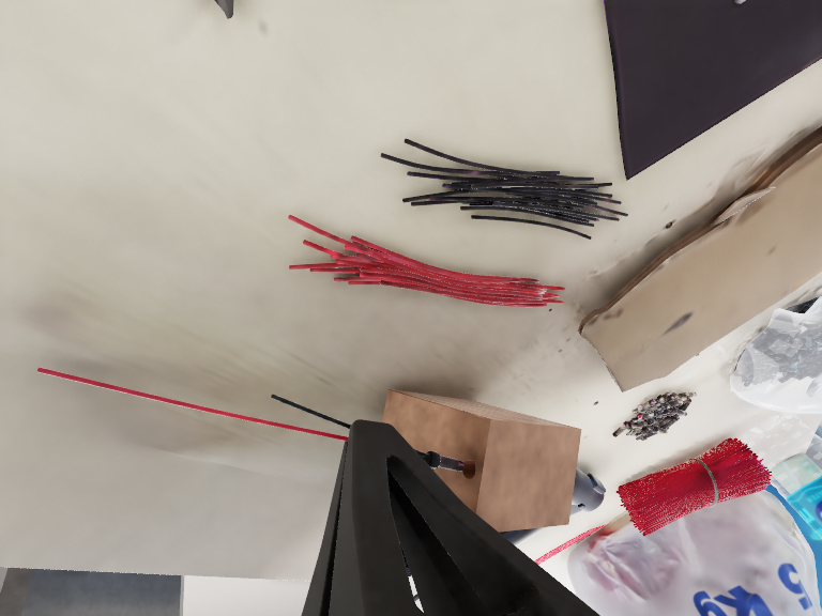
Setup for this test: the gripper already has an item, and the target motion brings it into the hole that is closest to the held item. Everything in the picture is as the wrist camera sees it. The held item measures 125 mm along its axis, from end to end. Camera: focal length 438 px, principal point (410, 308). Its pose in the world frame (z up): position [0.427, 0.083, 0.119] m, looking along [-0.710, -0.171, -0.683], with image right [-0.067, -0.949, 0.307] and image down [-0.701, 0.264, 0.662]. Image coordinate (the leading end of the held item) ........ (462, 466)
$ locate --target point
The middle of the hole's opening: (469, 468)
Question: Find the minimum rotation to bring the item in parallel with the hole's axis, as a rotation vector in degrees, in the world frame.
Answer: [9, -7, 0]
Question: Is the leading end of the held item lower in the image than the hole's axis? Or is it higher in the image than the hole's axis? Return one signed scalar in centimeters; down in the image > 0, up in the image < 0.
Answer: -0.07
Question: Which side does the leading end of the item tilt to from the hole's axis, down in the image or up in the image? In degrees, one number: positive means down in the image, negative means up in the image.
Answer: 10
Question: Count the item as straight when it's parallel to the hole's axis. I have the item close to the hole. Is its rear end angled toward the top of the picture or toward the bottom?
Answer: Top
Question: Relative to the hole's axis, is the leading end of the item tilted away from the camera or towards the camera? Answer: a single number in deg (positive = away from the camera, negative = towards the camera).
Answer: -6
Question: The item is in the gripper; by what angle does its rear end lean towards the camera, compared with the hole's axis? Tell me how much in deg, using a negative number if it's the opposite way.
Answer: -6
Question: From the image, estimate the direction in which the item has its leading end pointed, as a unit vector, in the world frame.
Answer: [-0.60, -0.78, 0.19]
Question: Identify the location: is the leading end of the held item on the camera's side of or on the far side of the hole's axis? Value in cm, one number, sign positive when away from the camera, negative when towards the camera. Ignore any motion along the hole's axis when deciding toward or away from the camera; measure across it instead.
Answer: 0.06
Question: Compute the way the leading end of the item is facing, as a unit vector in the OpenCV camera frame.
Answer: [0.84, 0.34, 0.43]
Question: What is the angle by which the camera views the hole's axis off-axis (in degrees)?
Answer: 45°
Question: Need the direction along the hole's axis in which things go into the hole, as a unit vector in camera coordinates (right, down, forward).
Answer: [0.79, 0.22, 0.57]
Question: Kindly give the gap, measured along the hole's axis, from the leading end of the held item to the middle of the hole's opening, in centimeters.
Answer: 0.28 cm
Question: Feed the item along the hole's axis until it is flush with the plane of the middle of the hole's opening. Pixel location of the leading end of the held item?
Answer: (468, 466)
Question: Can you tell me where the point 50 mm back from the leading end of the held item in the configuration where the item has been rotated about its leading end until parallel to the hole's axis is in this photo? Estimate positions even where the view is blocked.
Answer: (336, 464)
